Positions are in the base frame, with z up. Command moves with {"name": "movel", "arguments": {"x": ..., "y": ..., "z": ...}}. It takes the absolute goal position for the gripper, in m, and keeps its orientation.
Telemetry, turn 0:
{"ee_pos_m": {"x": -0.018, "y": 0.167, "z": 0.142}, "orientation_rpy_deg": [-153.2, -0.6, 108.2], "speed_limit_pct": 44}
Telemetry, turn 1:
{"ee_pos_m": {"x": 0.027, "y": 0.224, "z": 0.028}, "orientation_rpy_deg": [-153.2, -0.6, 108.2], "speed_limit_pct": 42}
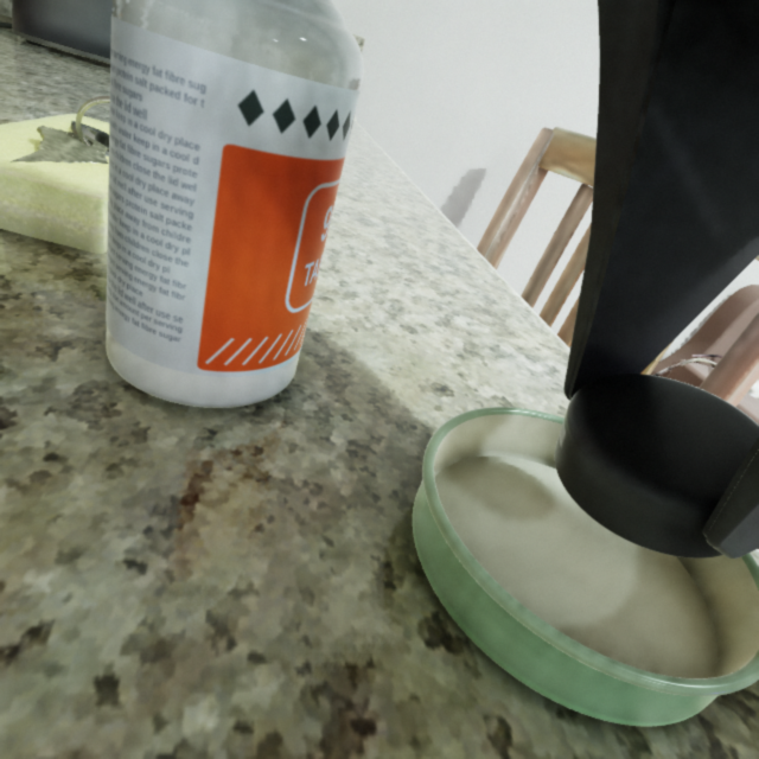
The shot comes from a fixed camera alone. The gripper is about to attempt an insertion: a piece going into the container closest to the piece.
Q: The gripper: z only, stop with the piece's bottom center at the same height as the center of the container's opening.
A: {"name": "movel", "arguments": {"x": 0.027, "y": 0.224, "z": 0.021}}
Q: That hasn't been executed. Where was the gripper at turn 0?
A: {"x": -0.018, "y": 0.167, "z": 0.142}
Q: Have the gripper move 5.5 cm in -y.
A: {"name": "movel", "arguments": {"x": 0.027, "y": 0.169, "z": 0.028}}
